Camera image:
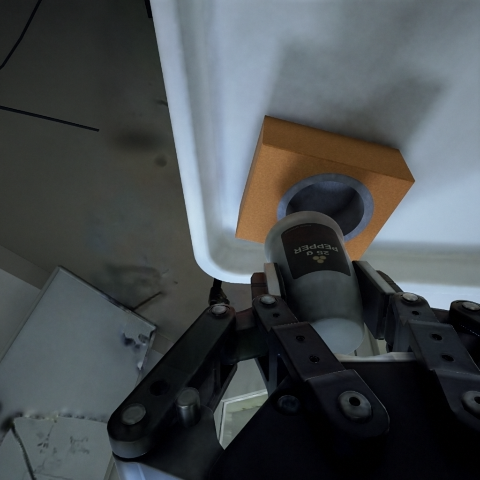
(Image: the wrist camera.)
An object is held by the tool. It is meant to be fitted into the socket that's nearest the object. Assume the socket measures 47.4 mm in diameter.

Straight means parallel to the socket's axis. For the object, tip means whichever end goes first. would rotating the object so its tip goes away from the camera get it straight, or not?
no

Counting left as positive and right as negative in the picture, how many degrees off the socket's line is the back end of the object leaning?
-8°

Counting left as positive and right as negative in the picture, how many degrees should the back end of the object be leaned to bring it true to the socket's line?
8°

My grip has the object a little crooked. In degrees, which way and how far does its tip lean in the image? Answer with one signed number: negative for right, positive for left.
8°

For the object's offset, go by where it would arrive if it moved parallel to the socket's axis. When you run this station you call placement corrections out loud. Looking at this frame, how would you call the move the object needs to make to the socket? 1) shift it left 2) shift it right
2

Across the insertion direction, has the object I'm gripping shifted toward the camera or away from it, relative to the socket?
It has shifted away from the camera.
